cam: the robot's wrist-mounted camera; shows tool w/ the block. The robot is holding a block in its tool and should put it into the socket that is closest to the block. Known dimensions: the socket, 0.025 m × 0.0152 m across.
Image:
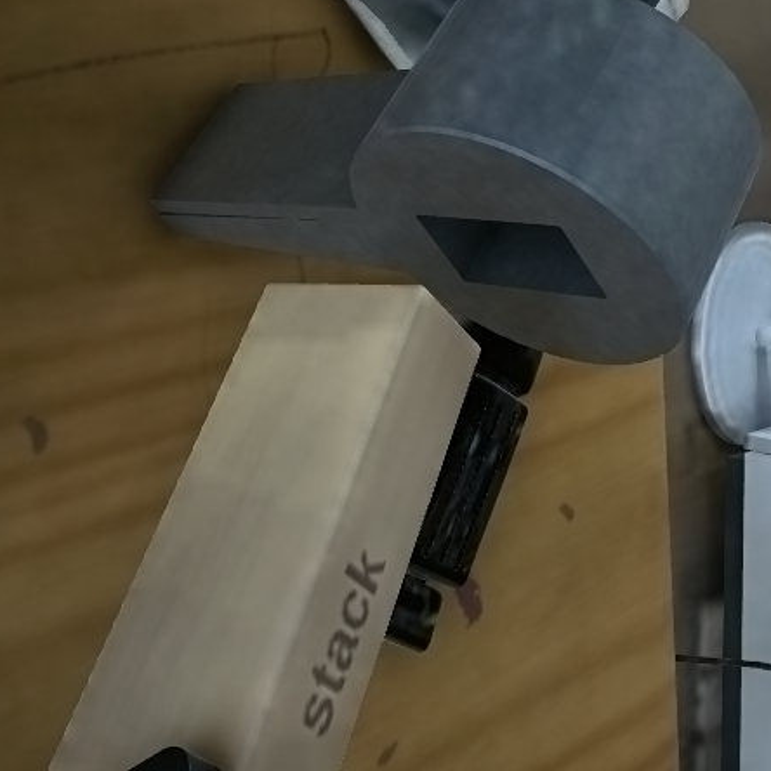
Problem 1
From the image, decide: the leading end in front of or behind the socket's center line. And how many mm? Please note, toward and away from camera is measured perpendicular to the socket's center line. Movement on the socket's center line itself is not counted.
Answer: in front, 12.8 mm

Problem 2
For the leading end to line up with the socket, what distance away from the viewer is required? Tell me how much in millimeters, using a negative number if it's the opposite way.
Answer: 12.8

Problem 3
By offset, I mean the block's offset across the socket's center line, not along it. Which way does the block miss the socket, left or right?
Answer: left

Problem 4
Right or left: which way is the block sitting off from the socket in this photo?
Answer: left

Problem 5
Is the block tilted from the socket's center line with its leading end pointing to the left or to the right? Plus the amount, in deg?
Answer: left, 9 degrees

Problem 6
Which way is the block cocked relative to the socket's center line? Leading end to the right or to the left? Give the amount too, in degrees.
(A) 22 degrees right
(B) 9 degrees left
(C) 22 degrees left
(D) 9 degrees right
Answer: B

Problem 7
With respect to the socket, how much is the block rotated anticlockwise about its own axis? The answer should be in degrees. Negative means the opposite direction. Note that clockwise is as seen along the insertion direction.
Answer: -2

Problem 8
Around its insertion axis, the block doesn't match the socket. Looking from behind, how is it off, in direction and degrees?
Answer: Clockwise by 2°
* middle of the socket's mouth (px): [508, 255]
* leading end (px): [372, 313]
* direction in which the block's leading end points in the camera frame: [0.33, -0.78, 0.53]
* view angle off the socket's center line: 63 degrees
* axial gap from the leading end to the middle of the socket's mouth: 22.5 mm
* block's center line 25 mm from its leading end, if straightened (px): [262, 495]
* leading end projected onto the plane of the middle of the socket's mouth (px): [457, 173]
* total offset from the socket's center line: 17.0 mm
